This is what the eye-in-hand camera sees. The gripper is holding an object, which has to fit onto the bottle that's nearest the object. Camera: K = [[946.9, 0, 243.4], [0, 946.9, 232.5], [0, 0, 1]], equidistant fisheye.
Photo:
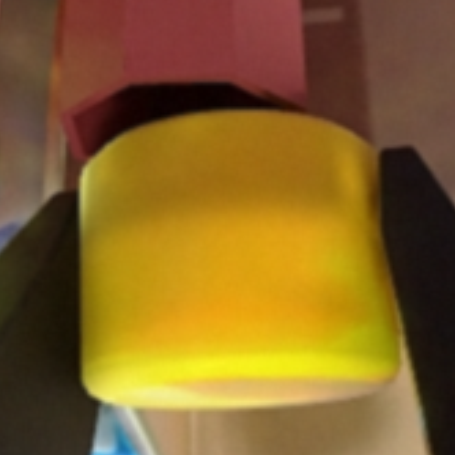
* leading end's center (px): (232, 162)
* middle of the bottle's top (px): (183, 134)
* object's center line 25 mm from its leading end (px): (242, 382)
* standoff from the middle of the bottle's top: 2 mm
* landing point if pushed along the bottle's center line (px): (231, 143)
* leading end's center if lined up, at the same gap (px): (183, 153)
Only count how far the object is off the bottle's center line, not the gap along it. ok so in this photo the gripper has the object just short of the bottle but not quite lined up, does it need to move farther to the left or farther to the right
farther to the left
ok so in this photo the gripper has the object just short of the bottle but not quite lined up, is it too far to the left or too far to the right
too far to the right
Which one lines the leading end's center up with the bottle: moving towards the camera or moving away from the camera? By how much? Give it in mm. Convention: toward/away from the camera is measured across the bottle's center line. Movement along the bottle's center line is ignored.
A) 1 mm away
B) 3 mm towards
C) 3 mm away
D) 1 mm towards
B
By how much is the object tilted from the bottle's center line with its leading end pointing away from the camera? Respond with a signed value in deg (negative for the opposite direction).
-3
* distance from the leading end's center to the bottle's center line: 6 mm
